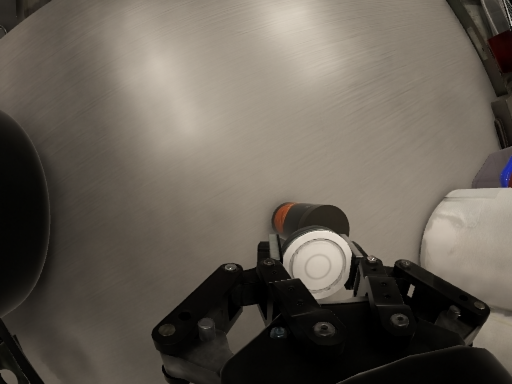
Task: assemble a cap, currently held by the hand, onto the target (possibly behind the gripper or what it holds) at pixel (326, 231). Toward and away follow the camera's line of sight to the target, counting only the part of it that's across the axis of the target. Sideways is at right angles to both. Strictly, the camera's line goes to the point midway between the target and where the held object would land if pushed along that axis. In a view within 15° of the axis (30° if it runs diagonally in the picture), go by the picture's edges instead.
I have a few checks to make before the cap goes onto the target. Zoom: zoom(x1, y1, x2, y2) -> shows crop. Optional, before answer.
zoom(170, 160, 360, 350)
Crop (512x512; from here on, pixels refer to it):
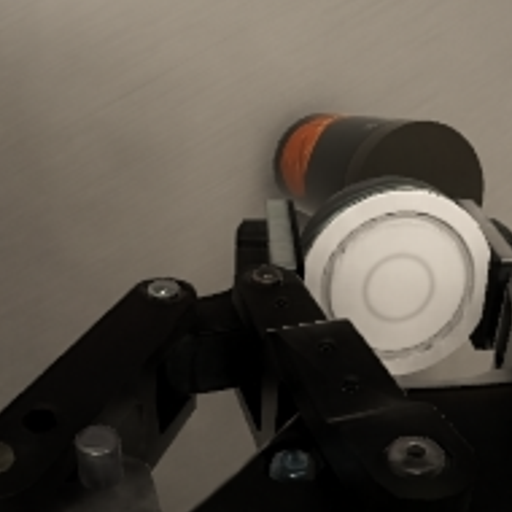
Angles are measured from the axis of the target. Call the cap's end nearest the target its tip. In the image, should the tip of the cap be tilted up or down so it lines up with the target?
down
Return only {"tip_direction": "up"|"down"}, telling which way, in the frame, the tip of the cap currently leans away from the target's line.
{"tip_direction": "up"}
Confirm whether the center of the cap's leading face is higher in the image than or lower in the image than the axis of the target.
lower
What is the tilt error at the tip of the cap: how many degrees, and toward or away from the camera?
7° away from the camera
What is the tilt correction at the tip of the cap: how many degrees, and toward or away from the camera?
7° toward the camera
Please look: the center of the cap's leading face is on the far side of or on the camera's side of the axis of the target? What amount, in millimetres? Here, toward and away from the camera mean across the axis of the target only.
camera's side, 20.6 mm
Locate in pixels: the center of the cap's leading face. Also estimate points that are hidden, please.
[385, 267]
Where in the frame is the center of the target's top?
[422, 193]
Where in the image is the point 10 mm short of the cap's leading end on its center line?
[395, 283]
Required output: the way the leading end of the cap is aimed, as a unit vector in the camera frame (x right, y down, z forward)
[-0.01, -0.09, 1.00]
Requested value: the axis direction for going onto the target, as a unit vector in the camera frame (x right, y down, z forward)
[-0.20, 0.01, 0.98]
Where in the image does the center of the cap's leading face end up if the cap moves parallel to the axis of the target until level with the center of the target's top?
[330, 235]
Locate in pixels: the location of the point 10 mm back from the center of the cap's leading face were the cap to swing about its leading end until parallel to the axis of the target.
[404, 278]
